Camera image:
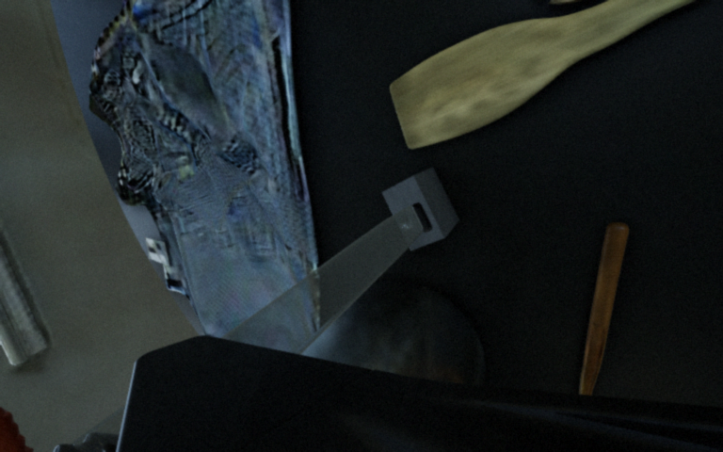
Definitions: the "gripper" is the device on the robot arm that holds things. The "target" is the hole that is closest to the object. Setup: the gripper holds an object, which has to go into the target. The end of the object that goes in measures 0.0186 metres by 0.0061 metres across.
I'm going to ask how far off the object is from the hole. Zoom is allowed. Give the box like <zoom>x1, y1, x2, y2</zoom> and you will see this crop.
<zoom>360, 180, 470, 290</zoom>
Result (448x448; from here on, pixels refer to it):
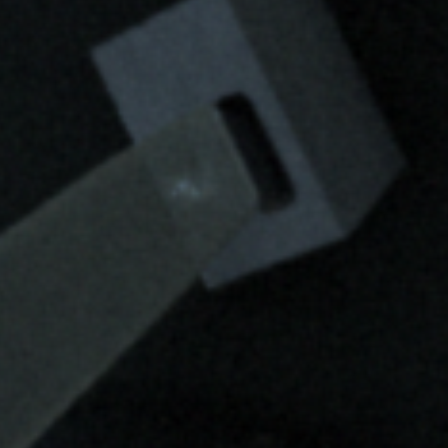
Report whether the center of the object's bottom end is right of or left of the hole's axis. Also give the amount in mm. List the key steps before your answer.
Leading end at [226, 158], hole at [251, 154]
Gap along the axis ≈ 8.8 mm
Pushed straight in, it lands at [244, 144]
Its miss has a component of 8.0 px left
Scale that way ≈ 6.23 px/mm
Offset = 8.0 / 6.23 = 1.3 mm
Answer: 1.3 mm left
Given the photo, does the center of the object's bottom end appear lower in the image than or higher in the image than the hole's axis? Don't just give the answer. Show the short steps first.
Leading end at [226, 158], hole at [251, 154]
Gap along the axis ≈ 8.8 mm
Pushed straight in, it lands at [244, 144]
Its miss has a component of 8.6 px up in the image
Scale that way ≈ 6.13 px/mm
Offset = 8.6 / 6.13 = 1.4 mm
Answer: Higher
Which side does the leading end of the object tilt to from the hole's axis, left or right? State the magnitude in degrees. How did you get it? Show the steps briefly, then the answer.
Leading end at [226, 158]
50 mm back along its center line: [113, 247]
If it were straight, that would be at [87, 268]
The difference has a component of 26.0 px right
At about 7.93 px/mm, that's 26.0 / 7.93 = 3.3 mm
Its tail end leans asin(3.3 / 50) = 4° that way, so its leading end points left
Answer: 4 deg left
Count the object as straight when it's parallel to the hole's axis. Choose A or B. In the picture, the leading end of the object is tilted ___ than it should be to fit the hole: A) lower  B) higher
A
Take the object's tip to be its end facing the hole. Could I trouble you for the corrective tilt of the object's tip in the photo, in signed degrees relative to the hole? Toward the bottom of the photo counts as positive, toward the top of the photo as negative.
-4°
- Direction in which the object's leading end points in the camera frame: [0.41, -0.23, 0.88]
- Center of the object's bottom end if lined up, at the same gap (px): [233, 169]
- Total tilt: 5 deg
